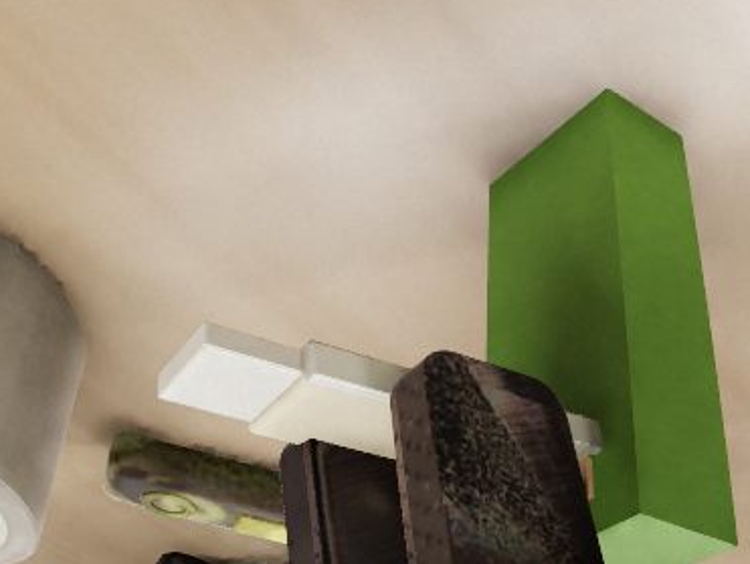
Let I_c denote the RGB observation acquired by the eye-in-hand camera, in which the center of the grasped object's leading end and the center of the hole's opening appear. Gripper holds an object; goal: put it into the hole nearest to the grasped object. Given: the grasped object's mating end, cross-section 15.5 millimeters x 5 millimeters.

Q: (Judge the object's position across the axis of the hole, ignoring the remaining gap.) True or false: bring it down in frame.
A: True

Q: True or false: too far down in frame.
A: False

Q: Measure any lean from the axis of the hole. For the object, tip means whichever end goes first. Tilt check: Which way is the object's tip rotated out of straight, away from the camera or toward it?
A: The tip is rotated 5° away from the camera.

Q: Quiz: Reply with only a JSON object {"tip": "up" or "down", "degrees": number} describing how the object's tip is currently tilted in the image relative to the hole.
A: {"tip": "up", "degrees": 7}

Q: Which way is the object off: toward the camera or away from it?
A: Toward the camera, 0.9 mm.

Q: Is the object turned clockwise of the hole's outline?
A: No.

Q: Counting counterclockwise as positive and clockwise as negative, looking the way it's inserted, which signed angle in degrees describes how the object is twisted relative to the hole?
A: 6°

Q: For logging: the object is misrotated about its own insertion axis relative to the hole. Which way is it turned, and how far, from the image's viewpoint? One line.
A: counterclockwise 6 degrees
